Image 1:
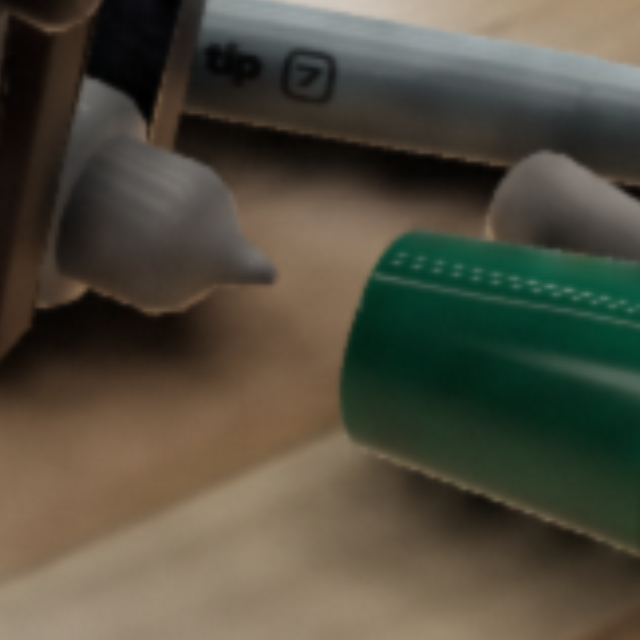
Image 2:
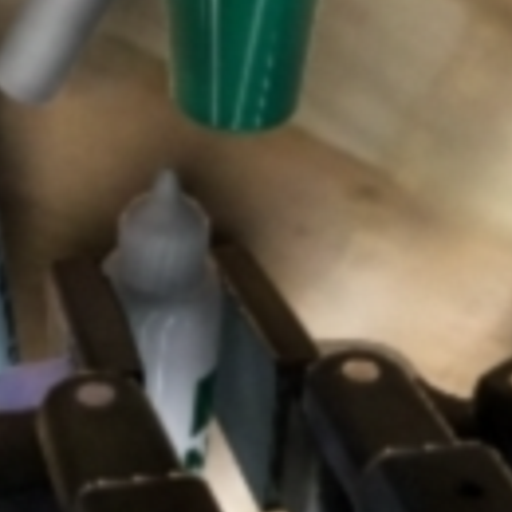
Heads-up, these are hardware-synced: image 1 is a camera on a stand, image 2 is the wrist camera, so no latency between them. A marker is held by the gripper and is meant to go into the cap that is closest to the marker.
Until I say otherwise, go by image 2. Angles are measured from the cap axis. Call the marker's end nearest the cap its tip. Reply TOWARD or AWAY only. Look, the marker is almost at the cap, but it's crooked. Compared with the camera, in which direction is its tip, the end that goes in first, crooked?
AWAY
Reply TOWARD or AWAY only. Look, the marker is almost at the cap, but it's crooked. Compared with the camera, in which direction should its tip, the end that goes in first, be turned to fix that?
TOWARD
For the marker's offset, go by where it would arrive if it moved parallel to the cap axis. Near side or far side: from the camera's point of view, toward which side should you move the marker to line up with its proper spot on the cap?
Near side
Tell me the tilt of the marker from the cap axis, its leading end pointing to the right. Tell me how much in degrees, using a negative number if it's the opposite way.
0
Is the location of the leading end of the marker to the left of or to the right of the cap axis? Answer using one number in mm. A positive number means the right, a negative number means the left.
-7.6
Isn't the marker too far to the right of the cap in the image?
No
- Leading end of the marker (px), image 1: x=276, y=279
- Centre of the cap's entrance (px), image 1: x=385, y=336
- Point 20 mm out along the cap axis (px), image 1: x=132, y=262
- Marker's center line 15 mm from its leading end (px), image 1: x=102, y=204
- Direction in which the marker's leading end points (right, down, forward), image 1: [0.87, 0.38, -0.31]
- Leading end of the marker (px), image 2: x=167, y=167
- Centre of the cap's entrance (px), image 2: x=234, y=99
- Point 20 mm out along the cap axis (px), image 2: x=221, y=233
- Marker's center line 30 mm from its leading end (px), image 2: x=152, y=361
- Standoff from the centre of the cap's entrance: 11.8 mm
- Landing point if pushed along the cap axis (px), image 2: x=172, y=86
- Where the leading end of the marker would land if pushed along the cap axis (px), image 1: x=424, y=321
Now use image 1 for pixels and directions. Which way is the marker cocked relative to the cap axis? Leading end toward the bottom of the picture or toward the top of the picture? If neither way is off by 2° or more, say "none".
Down
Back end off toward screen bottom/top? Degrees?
Toward screen top, 7°
